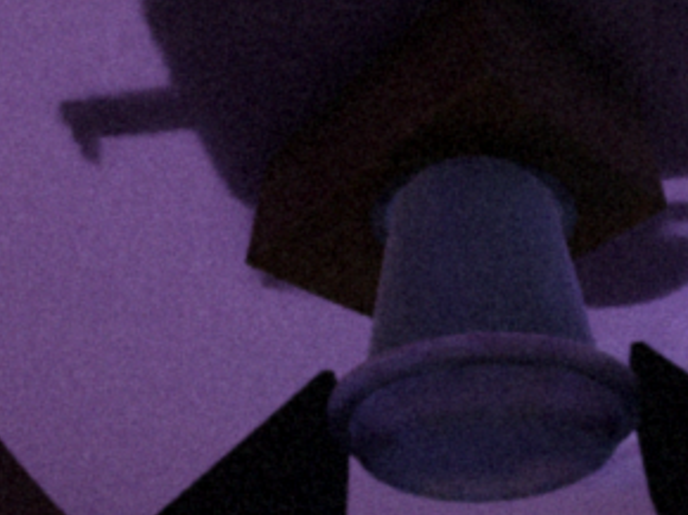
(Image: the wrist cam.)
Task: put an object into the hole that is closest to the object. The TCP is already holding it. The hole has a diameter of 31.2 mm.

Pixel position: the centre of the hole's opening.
(473, 224)
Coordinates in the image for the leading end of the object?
(473, 210)
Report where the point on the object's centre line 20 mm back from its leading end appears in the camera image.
(479, 316)
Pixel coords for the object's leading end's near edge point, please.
(471, 151)
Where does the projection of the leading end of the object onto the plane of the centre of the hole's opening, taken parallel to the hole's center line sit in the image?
(472, 182)
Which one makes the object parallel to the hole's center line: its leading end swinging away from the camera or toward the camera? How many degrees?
toward, 7°
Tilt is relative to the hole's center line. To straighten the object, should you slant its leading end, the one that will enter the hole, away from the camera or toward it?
toward
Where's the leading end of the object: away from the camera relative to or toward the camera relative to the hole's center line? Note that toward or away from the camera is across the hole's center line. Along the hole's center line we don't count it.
toward
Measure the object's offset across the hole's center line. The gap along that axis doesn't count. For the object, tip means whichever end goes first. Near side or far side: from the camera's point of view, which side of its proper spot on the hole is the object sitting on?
Near side
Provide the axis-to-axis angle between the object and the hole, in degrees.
7°
